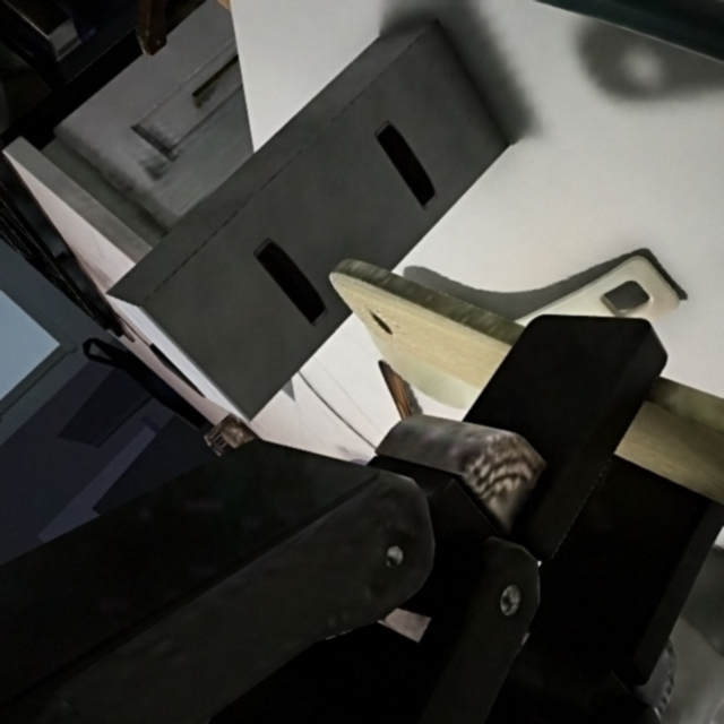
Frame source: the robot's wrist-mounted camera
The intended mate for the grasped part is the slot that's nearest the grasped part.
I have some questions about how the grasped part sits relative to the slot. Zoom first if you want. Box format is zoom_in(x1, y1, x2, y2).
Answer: zoom_in(180, 100, 610, 530)
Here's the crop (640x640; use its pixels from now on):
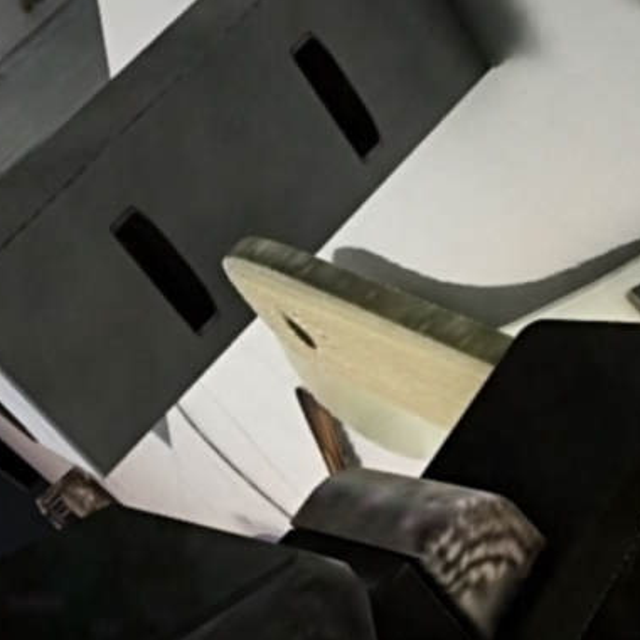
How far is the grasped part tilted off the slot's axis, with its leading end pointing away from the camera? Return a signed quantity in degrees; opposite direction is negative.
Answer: 4
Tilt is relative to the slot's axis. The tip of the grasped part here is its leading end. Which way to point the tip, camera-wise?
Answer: Toward the camera.
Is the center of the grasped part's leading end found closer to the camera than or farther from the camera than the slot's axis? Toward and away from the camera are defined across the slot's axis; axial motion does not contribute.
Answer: Farther
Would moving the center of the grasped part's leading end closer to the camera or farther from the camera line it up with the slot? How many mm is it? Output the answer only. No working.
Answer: Closer, 2.7 mm
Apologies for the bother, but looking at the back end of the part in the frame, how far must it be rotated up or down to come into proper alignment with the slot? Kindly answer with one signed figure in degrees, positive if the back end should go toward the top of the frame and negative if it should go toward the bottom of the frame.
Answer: +5°
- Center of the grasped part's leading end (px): [255, 288]
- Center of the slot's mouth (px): [168, 271]
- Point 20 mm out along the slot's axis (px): [217, 280]
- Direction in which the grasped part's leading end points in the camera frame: [-0.44, -0.25, 0.86]
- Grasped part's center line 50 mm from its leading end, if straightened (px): [432, 323]
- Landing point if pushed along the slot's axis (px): [180, 274]
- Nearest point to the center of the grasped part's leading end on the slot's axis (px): [243, 285]
